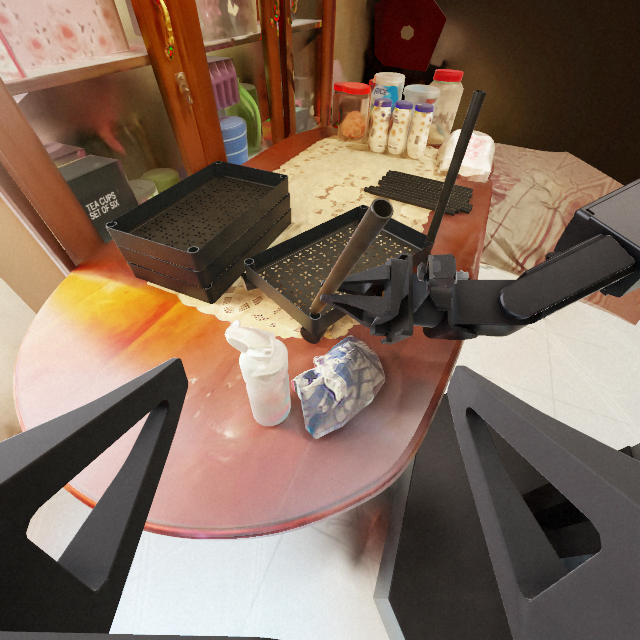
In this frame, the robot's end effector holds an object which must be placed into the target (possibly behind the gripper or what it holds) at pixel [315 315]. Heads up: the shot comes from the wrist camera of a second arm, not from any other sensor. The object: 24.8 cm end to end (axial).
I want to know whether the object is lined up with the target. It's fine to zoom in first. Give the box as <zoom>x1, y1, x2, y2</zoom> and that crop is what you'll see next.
<zoom>260, 240, 360, 340</zoom>
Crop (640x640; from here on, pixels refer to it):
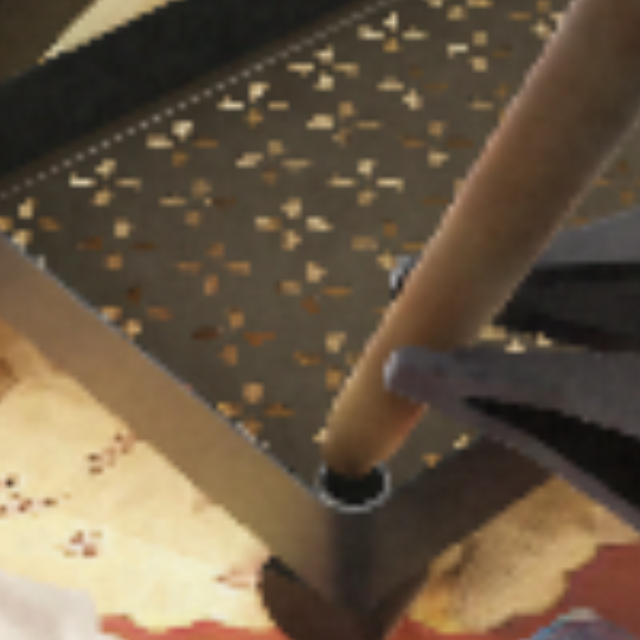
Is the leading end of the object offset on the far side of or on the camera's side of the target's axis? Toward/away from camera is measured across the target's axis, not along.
far side
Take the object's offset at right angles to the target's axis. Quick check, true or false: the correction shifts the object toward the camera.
True
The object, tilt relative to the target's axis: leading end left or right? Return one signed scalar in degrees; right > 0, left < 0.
-11
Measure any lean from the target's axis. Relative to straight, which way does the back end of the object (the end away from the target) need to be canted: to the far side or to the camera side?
Far side
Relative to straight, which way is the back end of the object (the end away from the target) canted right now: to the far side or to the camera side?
Camera side
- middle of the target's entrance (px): (353, 482)
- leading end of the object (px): (350, 449)
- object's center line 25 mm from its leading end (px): (371, 416)
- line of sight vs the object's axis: 20°
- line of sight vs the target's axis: 43°
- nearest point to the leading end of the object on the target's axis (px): (353, 471)
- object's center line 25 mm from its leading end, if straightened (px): (351, 370)
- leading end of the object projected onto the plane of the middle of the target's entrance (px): (349, 460)
